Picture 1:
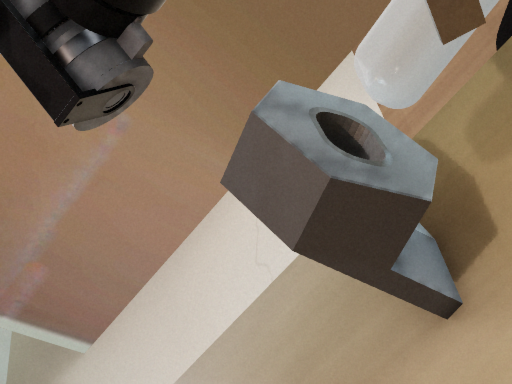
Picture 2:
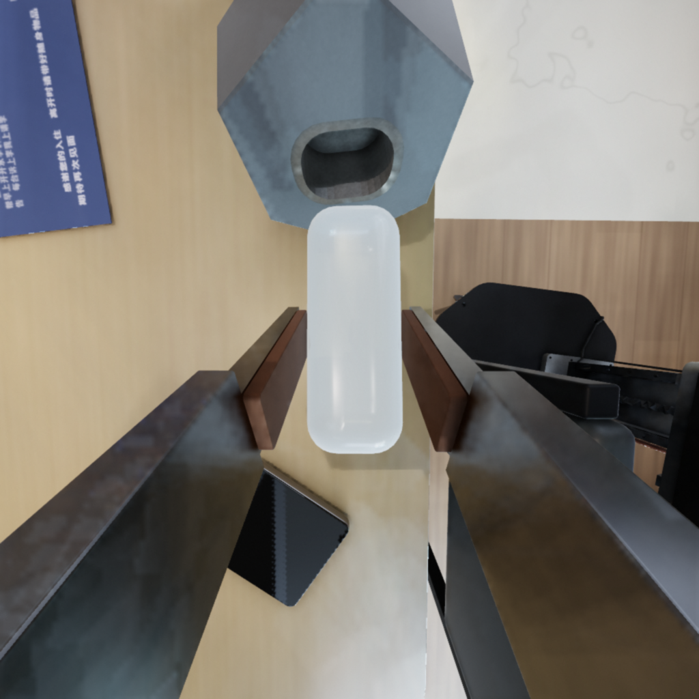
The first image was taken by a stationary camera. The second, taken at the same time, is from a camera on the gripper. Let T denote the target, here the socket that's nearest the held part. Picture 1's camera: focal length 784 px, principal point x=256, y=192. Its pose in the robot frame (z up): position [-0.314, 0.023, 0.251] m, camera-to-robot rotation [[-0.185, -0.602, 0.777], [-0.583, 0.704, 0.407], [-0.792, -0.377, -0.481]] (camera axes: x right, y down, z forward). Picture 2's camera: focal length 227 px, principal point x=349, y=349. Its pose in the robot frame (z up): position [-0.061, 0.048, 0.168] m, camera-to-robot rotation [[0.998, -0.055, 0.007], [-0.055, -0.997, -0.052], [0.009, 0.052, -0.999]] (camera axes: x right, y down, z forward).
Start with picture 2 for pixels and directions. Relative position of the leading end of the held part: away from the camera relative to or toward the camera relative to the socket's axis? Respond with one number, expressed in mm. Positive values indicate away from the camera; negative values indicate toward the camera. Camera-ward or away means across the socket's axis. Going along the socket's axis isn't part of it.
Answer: 0.1

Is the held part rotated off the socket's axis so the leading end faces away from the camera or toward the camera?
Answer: Toward

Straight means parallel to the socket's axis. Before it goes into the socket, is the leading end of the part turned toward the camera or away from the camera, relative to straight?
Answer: toward

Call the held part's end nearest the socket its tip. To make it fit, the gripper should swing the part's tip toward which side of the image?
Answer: Left

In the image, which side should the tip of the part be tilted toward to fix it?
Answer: Left
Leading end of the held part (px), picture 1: x=373, y=92
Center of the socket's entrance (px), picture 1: x=350, y=135
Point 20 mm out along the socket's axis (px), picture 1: x=372, y=93
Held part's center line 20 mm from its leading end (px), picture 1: x=403, y=52
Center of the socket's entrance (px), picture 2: x=347, y=168
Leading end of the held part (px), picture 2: x=353, y=214
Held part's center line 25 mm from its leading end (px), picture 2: x=353, y=279
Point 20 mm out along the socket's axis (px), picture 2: x=353, y=212
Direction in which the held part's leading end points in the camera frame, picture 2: [-0.01, -1.00, 0.04]
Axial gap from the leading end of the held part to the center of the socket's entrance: 20.8 mm
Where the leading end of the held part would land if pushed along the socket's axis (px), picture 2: x=347, y=169
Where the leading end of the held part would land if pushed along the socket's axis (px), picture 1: x=350, y=135
